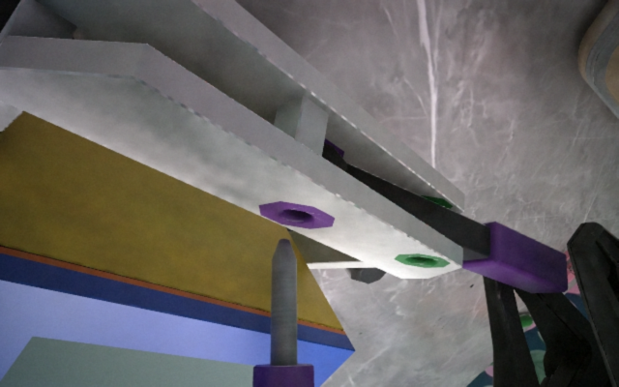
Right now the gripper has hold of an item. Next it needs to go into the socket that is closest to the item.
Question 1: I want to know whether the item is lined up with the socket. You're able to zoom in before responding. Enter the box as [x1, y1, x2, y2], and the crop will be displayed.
[170, 147, 410, 387]
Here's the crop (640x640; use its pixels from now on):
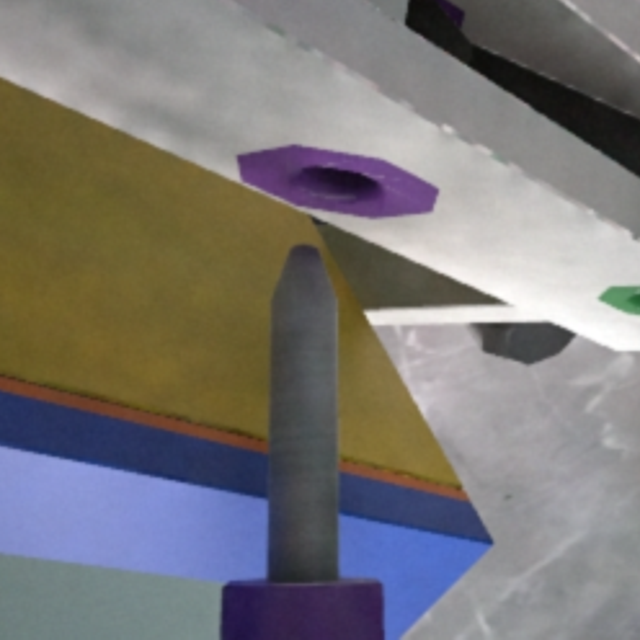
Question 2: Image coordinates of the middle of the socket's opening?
[337, 184]
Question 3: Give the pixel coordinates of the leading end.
[304, 246]
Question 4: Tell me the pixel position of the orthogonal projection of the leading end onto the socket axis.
[329, 226]
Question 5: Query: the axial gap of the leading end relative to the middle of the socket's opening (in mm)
3.7 mm
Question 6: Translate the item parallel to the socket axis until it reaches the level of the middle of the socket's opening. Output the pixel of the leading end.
[311, 207]
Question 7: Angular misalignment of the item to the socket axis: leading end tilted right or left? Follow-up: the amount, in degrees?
Left, 10°
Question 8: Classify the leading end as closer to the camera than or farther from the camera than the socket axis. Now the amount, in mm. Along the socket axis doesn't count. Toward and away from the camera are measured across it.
Farther, 8.2 mm
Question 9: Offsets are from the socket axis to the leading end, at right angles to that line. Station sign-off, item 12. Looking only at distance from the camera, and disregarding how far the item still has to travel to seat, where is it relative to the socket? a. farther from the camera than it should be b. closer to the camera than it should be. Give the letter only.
a
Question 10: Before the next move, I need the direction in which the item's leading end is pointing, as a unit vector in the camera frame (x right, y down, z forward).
[-0.02, -0.95, 0.32]
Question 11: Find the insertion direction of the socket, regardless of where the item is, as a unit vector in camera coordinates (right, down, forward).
[0.16, -0.92, 0.35]
